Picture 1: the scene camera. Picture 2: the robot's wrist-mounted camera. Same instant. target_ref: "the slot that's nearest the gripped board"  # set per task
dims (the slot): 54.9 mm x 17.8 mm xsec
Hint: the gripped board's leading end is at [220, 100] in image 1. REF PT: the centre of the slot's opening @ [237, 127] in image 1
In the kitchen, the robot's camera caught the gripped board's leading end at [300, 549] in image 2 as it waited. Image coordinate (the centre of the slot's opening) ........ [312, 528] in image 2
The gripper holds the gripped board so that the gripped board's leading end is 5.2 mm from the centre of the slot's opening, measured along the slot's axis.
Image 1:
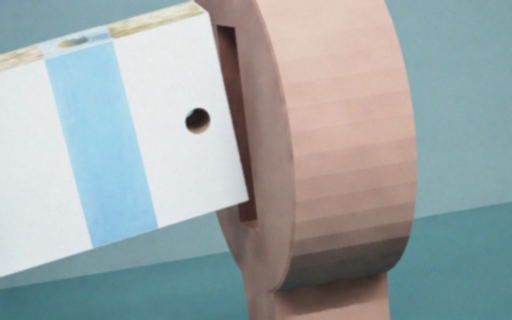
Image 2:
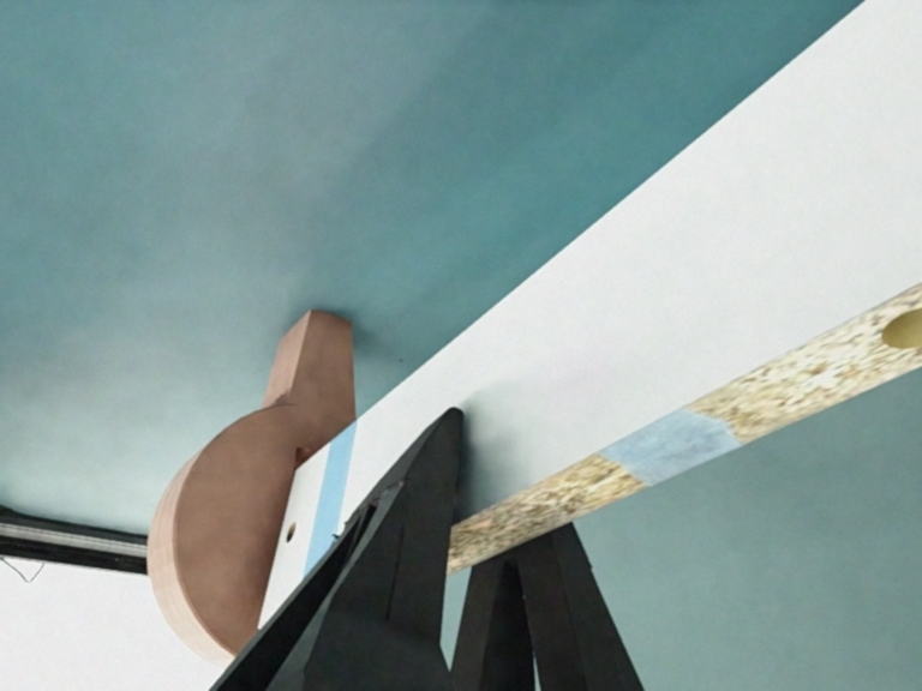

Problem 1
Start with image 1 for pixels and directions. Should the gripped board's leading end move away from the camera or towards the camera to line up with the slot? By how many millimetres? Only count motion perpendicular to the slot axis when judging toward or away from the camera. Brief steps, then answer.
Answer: Image 1: leading end at [220, 100], slot at [237, 127]
Image 2: leading end at [300, 549], slot at [312, 528]
Let g be the gap along the axis, d the offset away from image 1's camera, and s the offset downward in image 1
s ≈ -7.7 mm
In image 1 it looks 3.2 mm out along the axis: 0.96 g + 0.27 d = 3.2
In image 2 it looks -5.9 mm out along the axis: 0.43 g + 0.85 d + 0.31 s = -5.9
Solving: g = 5.2 mm, d = -6.8 mm
So: 6.8 mm away
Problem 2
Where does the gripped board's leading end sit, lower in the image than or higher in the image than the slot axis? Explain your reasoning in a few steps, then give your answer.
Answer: Leading end at [220, 100], slot at [237, 127]
Gap along the axis ≈ 5.2 mm
Pushed straight in, it lands at [239, 97]
Its miss has a component of 28.9 px up in the image
Scale that way ≈ 3.76 px/mm
Offset = 28.9 / 3.76 = 7.7 mm
So: higher
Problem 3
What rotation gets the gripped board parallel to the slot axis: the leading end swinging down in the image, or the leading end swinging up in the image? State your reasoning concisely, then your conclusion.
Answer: Leading end at [220, 100]
50 mm back along its center line: [38, 154]
If it were straight, that would be at [34, 129]
The difference has a component of 25.9 px down in the image
At about 3.9 px/mm, that's 25.9 / 3.9 = 6.6 mm
Its rear end leans asin(6.6 / 50) = 8° that way, so its leading end points up in the image
So: down
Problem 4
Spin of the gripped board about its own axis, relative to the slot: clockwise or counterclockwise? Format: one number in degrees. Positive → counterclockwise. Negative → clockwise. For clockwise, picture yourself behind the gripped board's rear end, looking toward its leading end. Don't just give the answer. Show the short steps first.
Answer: Across its leading end, its midline runs from [200, 6] to [240, 191]
Matched to the slot, that would run from [195, 4] to [245, 195]
So it's rolled about 10° clockwise
So: -10
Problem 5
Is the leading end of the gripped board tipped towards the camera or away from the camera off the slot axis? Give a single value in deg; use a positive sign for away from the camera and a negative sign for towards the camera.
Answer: -3
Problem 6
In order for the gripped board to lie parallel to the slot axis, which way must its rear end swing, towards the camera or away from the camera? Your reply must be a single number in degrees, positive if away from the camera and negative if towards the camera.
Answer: -3
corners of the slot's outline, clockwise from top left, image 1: [216, 24], [234, 27], [259, 232], [240, 222]
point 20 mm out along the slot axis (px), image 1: [165, 138]
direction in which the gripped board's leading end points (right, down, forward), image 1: [0.93, -0.28, 0.22]
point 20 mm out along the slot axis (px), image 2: [338, 517]
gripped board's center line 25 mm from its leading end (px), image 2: [336, 526]
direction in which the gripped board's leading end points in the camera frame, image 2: [-0.60, 0.48, 0.64]
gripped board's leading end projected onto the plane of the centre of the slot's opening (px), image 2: [293, 552]
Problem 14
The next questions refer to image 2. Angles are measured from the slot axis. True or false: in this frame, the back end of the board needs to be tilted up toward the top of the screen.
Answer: False
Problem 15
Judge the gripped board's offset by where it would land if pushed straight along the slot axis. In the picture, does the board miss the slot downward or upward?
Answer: It misses downward in the picture.
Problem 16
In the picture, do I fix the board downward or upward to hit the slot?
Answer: Fix it upward in the picture.
